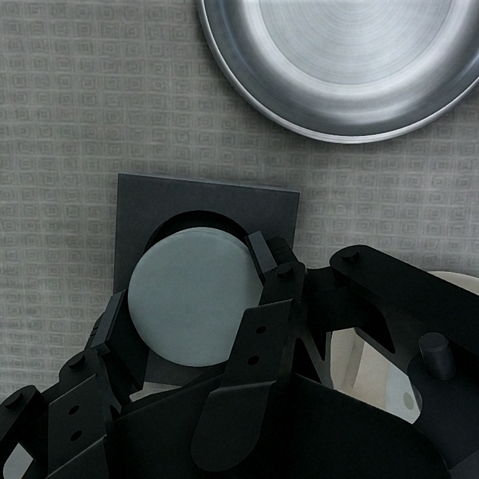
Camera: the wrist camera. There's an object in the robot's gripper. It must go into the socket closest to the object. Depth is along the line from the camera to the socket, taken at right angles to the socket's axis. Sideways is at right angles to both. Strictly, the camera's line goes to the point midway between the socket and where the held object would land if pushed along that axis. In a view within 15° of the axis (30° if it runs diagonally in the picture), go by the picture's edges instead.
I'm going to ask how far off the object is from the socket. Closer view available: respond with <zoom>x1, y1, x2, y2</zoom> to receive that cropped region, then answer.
<zoom>80, 140, 320, 380</zoom>
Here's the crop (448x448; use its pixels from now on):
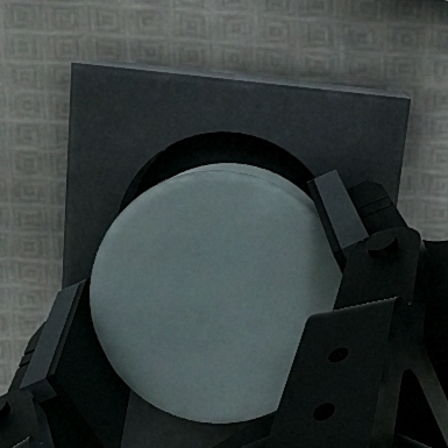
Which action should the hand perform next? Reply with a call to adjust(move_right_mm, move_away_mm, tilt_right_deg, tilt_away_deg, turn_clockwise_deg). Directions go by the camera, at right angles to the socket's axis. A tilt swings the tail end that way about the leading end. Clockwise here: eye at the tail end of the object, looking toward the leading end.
adjust(-4.1, -3.8, 0, 6, 0)
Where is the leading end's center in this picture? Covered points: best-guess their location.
(228, 275)
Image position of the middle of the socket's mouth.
(225, 243)
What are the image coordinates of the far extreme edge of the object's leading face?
(179, 373)
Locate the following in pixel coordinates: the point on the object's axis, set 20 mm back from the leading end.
(218, 297)
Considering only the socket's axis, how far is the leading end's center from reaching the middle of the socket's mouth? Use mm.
9 mm
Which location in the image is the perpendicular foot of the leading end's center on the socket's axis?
(220, 253)
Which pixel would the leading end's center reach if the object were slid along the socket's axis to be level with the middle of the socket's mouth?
(234, 264)
